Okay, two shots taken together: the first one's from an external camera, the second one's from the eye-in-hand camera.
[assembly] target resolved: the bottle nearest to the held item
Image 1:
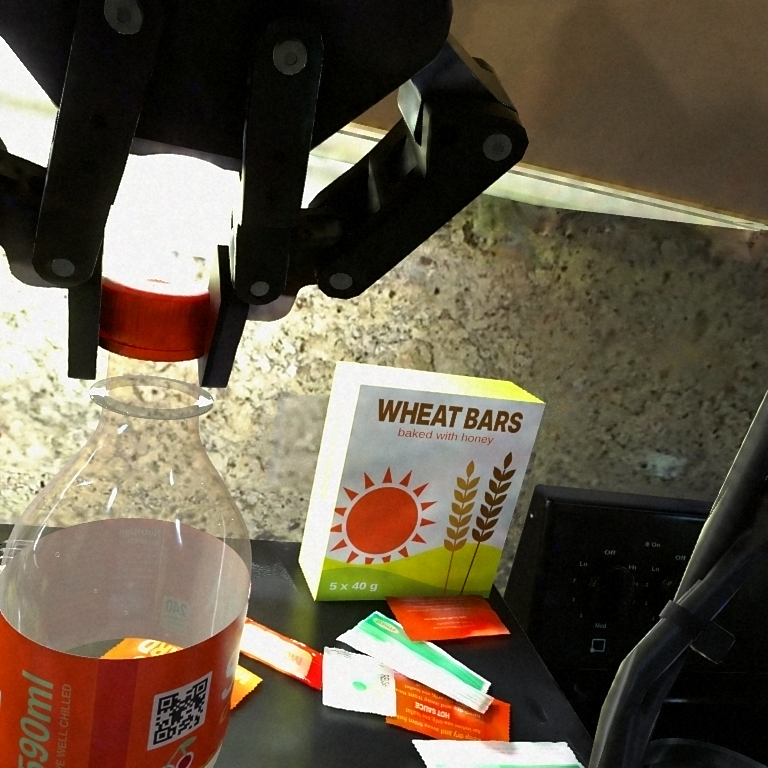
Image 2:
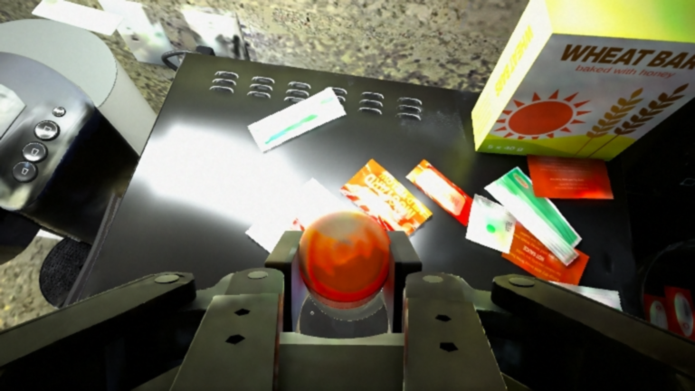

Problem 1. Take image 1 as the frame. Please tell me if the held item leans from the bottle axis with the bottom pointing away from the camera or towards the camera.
away
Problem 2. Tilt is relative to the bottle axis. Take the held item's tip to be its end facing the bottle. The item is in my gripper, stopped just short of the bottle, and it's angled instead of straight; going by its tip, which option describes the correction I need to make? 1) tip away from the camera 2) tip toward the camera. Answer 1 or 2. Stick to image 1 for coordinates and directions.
2
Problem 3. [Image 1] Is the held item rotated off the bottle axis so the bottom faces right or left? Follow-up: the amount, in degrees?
0°
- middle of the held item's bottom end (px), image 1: [151, 343]
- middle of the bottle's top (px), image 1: [153, 392]
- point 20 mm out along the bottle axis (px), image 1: [161, 323]
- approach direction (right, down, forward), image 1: [-0.20, 0.94, 0.27]
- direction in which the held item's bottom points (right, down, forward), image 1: [-0.22, 0.92, 0.31]
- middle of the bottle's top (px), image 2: [349, 273]
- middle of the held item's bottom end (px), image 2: [344, 263]
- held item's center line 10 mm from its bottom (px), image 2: [344, 257]
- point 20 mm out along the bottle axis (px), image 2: [350, 260]
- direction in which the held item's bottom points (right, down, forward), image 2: [-0.02, 0.36, 0.93]
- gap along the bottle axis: 14.1 mm
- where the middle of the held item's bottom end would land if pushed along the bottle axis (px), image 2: [344, 273]
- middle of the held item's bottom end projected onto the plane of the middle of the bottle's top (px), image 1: [146, 391]
